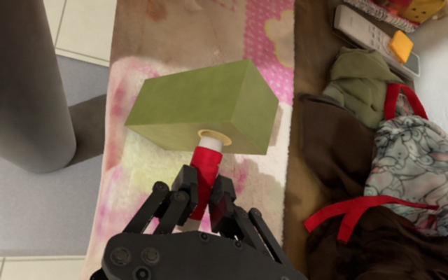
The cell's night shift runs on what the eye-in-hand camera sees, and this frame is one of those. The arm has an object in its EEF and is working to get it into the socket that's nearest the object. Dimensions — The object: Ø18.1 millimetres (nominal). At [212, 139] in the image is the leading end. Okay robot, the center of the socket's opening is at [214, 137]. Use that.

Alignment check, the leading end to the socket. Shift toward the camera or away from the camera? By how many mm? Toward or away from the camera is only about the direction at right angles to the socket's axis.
away, 1.7 mm

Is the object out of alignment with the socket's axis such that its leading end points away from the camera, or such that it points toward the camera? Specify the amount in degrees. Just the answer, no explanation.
toward, 11.3 degrees

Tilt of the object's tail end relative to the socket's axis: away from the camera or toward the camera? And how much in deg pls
away, 11.3 degrees

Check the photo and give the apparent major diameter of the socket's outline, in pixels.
29 px

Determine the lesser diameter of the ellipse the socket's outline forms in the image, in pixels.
10 px

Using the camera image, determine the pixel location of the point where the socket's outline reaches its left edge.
[200, 133]

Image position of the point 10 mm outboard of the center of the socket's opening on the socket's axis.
[210, 152]

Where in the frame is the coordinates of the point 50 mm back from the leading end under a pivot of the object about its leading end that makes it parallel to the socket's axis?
[187, 218]

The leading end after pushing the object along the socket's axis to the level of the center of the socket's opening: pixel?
[213, 136]
